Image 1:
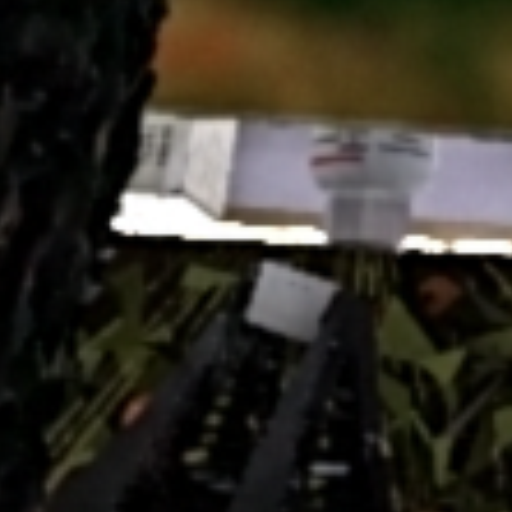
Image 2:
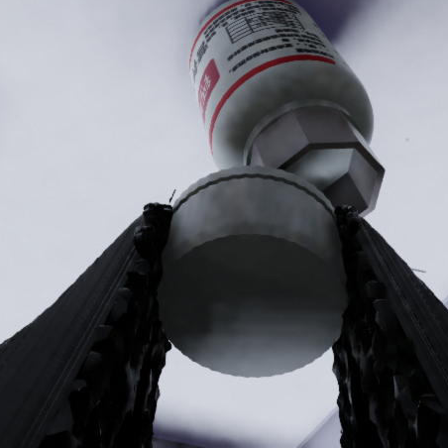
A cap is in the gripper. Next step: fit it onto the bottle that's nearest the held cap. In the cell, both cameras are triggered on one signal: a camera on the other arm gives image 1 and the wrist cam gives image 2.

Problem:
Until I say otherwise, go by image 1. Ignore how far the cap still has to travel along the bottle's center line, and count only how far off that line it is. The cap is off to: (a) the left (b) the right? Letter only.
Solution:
a

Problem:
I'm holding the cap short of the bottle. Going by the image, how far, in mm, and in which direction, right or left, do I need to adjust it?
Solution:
12.3 mm, right

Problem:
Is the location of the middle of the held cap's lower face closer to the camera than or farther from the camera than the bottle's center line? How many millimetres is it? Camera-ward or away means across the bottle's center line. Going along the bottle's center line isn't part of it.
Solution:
9.3 mm farther

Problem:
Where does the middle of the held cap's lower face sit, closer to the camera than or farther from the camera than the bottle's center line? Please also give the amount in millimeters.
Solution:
9.3 mm farther

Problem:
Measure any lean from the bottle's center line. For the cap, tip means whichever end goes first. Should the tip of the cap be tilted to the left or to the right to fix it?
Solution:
The tip should be tilted to the left.

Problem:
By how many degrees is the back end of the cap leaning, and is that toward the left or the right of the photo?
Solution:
14°, toward the left.

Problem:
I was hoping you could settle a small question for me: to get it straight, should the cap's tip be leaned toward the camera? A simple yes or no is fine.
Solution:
No

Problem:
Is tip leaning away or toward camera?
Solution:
toward
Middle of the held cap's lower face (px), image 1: (315, 279)
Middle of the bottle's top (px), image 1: (364, 245)
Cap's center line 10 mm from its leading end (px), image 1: (302, 315)
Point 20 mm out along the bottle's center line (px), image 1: (355, 322)
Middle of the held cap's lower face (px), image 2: (252, 239)
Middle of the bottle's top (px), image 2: (323, 193)
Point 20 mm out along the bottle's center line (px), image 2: (365, 276)
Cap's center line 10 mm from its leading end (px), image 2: (251, 283)
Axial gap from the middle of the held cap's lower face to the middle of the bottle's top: 8.7 mm
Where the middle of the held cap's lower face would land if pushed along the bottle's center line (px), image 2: (242, 205)
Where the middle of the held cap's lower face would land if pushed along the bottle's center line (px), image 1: (319, 246)
